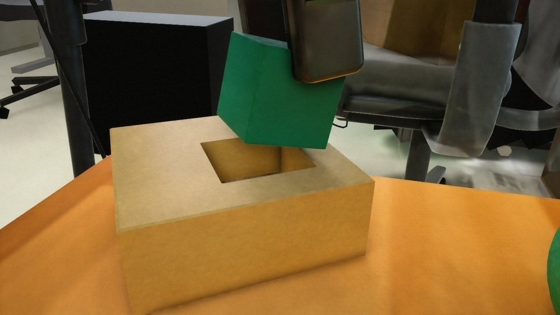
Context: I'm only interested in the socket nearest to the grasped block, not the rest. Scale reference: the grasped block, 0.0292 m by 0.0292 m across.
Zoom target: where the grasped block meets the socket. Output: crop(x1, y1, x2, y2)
crop(90, 0, 380, 290)
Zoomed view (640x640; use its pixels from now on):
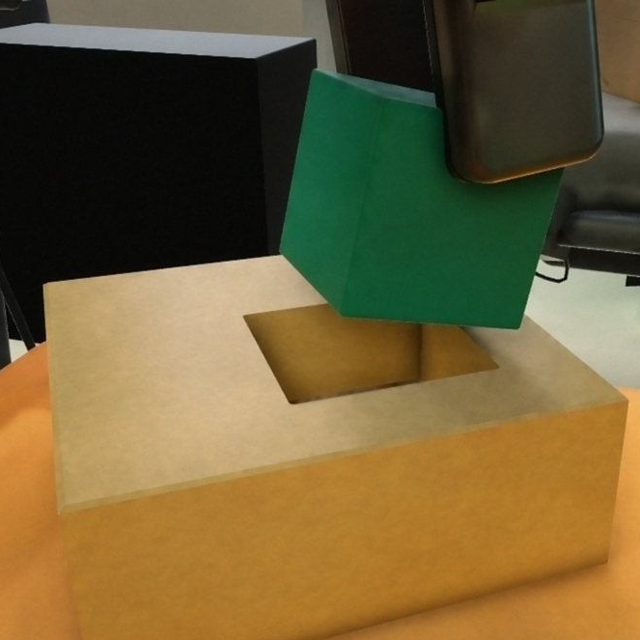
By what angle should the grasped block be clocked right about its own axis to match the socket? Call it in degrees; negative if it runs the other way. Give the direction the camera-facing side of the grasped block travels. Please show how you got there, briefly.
Across its lower end, its midline runs from (306, 282) to (475, 298)
Matched to the socket, that would run from (304, 281) to (477, 299)
So it's rolled about 3° right
Answer: -3
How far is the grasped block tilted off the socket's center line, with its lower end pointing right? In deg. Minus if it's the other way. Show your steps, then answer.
Lower end at (394, 290)
20 mm back along its center line: (423, 163)
If it were straight, that would be at (395, 163)
The difference has a component of 29.4 px right
At about 6.84 px/mm, that's 29.4 / 6.84 = 4.3 mm
Its back end leans asin(4.3 / 20) = 12° that way, so its lower end points left
Answer: -12
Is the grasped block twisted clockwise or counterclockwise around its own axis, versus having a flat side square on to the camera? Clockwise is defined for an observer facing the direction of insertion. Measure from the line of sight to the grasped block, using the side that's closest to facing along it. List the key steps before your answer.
Across its lower end, its midline runs from (306, 282) to (475, 298)
Square to the camera, that would run from (302, 269) to (486, 312)
So it's rolled about 27° counterclockwise
Answer: counterclockwise
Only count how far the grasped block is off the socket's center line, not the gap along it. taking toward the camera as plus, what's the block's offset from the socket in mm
-2.5 mm
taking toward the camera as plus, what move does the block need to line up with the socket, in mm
+2.5 mm
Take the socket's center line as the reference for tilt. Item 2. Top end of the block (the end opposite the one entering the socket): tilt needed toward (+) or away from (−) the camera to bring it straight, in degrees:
6°
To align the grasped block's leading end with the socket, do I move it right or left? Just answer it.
left
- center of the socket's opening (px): (364, 340)
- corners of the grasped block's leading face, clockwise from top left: (277, 253), (436, 269), (521, 331), (340, 318)
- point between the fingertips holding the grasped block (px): (458, 163)
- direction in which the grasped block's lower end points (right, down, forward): [-0.22, 0.92, 0.32]
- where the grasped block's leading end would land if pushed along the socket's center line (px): (394, 333)
